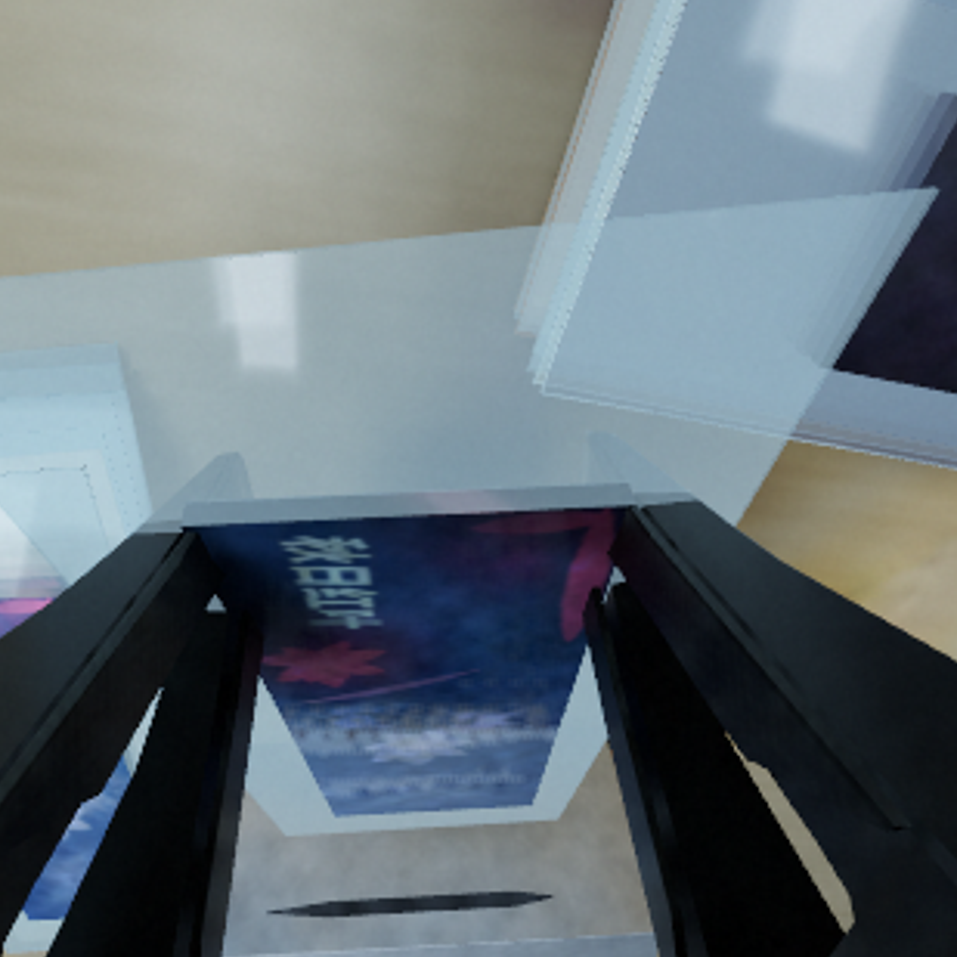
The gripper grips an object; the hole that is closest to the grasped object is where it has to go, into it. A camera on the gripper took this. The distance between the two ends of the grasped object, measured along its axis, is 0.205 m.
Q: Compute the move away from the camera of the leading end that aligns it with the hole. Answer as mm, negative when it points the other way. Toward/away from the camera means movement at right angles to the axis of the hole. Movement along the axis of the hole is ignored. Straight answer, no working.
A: -12.5

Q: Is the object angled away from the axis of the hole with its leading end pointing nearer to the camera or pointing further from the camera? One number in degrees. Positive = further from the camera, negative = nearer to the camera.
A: 17.9
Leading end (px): (422, 827)
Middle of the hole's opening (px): (410, 904)
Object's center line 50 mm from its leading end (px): (418, 782)
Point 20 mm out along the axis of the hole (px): (407, 863)
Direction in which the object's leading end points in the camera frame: [0.02, 0.71, 0.70]
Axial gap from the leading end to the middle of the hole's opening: 11.3 mm
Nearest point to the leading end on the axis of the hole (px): (408, 881)
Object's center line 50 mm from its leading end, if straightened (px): (417, 709)
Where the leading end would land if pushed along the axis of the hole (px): (423, 850)
